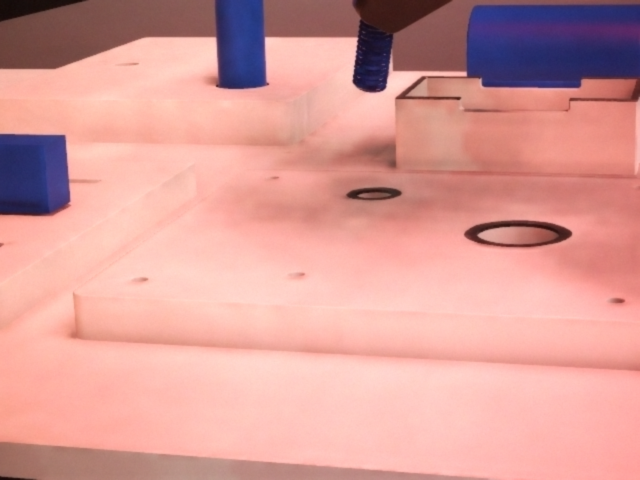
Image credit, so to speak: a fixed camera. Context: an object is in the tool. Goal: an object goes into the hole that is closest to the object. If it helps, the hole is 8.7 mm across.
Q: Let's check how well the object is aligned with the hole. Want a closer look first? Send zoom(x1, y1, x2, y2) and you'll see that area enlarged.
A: zoom(260, 0, 510, 250)
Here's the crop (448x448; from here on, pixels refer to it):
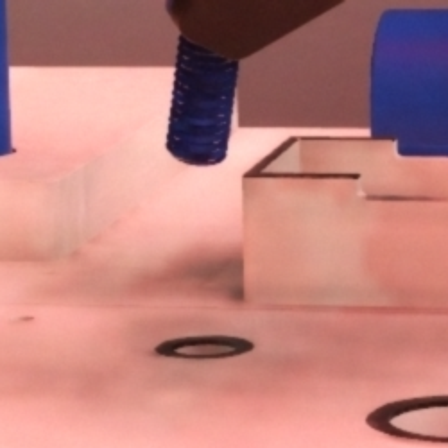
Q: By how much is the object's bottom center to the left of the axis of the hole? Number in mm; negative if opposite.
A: 1
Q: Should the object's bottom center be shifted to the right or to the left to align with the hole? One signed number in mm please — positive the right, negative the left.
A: 1
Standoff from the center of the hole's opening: 25 mm
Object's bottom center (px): (195, 151)
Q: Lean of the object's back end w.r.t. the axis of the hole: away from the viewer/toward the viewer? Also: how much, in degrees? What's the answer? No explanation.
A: Toward, 20°
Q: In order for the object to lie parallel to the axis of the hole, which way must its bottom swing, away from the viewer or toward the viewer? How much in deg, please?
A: Toward, 20°
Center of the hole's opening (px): (204, 347)
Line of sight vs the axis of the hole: 77°
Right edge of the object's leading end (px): (227, 154)
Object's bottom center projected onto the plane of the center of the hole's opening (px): (200, 342)
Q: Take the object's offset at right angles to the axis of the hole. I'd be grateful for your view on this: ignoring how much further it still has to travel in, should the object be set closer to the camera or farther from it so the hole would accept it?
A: closer
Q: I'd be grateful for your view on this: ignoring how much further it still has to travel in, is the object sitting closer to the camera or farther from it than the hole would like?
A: farther
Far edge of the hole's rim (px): (204, 339)
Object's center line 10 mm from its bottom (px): (204, 82)
